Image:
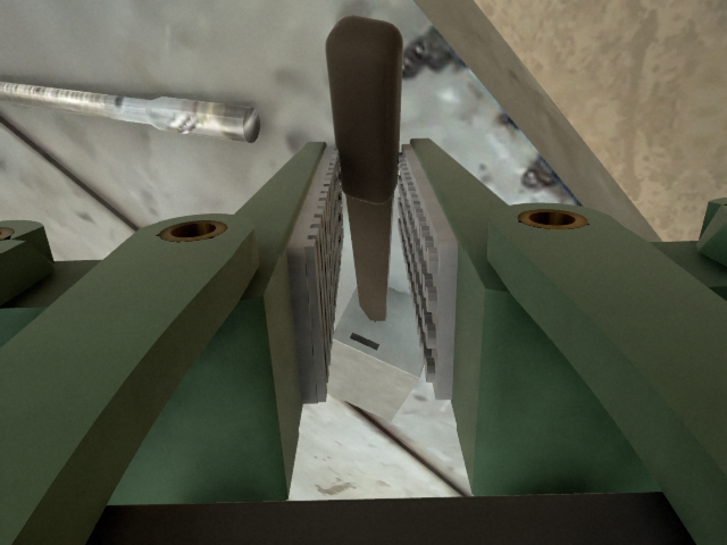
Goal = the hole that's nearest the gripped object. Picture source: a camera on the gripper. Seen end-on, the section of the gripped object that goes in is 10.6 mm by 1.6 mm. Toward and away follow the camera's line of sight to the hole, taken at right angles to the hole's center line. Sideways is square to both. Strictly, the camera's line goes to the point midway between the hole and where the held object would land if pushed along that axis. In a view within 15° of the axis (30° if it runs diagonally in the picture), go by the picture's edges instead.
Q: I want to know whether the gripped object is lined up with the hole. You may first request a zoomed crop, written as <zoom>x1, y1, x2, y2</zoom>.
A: <zoom>320, 230, 460, 370</zoom>
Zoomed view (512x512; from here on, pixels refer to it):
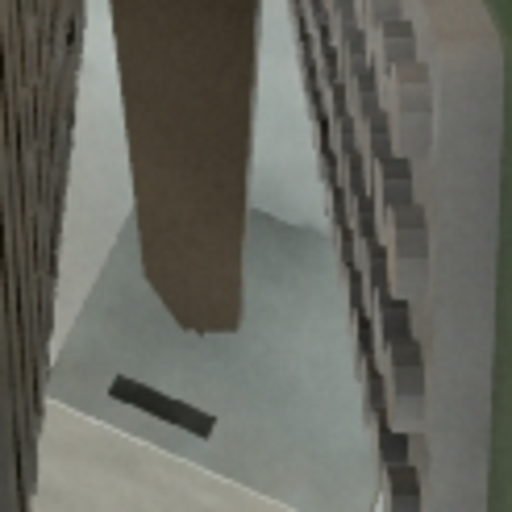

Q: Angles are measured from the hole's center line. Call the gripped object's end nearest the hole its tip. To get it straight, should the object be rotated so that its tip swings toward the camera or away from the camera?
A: Toward the camera

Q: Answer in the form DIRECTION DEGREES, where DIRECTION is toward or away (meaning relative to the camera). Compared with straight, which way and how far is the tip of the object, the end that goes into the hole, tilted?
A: away 15

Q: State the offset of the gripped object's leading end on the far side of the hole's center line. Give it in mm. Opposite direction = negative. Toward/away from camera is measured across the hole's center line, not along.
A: -1

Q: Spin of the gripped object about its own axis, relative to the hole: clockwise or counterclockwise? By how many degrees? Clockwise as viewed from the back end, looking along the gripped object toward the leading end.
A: Counterclockwise, 1°

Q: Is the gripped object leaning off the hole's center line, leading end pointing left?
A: No

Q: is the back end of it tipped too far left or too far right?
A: left
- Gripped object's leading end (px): (193, 327)
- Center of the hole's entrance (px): (162, 406)
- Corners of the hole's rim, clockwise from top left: (116, 372), (217, 417), (208, 440), (106, 394)
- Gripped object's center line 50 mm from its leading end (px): (184, 61)
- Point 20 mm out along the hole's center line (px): (208, 302)
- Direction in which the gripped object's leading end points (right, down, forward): [0.03, 0.51, 0.86]
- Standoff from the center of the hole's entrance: 16 mm
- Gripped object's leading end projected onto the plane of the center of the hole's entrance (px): (156, 409)
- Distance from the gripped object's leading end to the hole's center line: 1 mm
